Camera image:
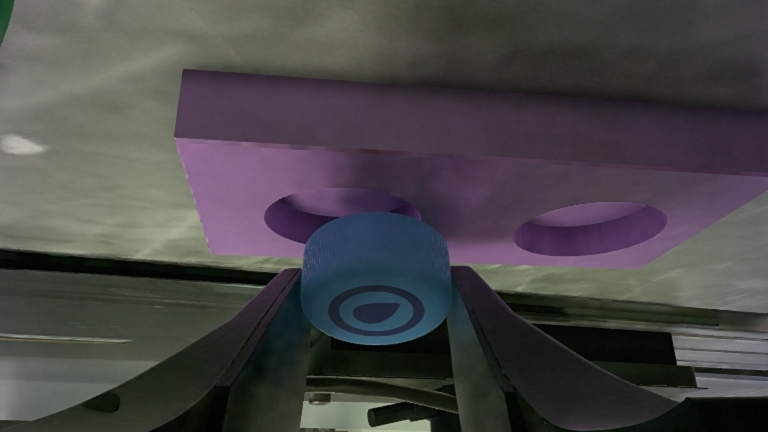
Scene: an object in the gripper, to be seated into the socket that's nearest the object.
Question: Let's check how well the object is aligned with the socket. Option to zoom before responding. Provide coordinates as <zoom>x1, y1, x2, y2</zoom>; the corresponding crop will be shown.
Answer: <zoom>130, 0, 530, 400</zoom>
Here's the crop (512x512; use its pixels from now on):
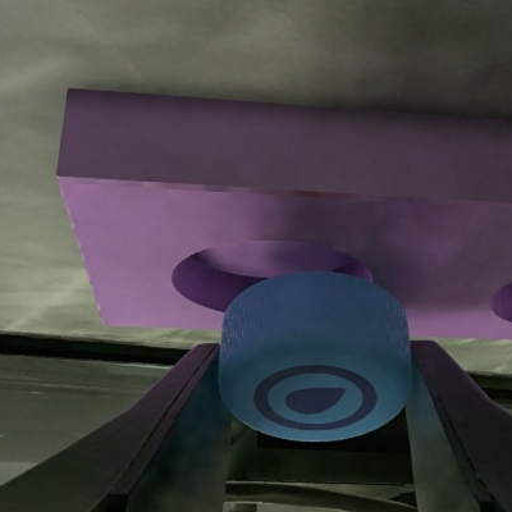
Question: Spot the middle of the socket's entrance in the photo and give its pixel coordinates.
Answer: (272, 283)
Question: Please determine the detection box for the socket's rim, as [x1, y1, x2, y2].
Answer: [171, 240, 372, 317]
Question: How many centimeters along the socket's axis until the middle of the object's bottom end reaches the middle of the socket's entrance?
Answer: 0.7 cm
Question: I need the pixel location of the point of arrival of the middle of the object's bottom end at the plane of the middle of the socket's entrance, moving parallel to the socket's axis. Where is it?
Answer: (315, 293)
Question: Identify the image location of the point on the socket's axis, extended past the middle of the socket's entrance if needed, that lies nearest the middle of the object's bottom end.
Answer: (272, 321)
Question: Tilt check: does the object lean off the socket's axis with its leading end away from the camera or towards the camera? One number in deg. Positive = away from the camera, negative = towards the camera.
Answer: +17.2
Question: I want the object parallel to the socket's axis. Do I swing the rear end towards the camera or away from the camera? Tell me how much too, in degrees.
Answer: away, 17.2°
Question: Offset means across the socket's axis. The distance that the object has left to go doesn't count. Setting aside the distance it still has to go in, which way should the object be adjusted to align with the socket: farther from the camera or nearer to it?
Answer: Nearer
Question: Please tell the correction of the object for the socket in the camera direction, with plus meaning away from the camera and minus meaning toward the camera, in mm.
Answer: -5 mm
